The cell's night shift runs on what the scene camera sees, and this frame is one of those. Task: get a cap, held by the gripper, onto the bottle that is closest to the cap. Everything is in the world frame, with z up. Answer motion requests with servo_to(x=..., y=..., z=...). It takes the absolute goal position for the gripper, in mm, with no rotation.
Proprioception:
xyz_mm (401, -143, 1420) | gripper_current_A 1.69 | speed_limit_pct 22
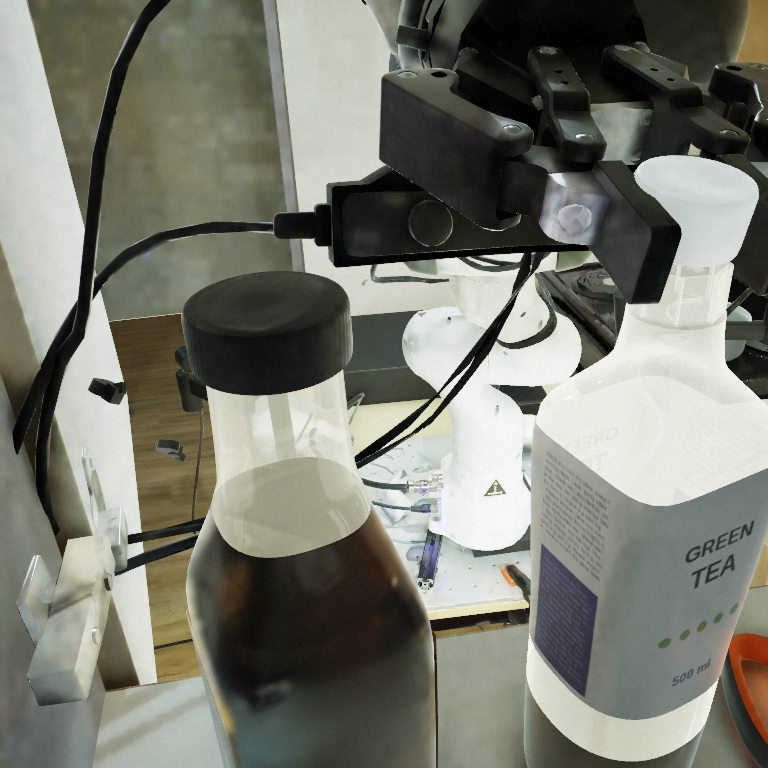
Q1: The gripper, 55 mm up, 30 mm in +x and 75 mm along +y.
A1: servo_to(x=431, y=-68, z=1475)

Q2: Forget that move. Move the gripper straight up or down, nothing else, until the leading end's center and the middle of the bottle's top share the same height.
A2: servo_to(x=401, y=-143, z=1414)

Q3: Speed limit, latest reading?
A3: 22%
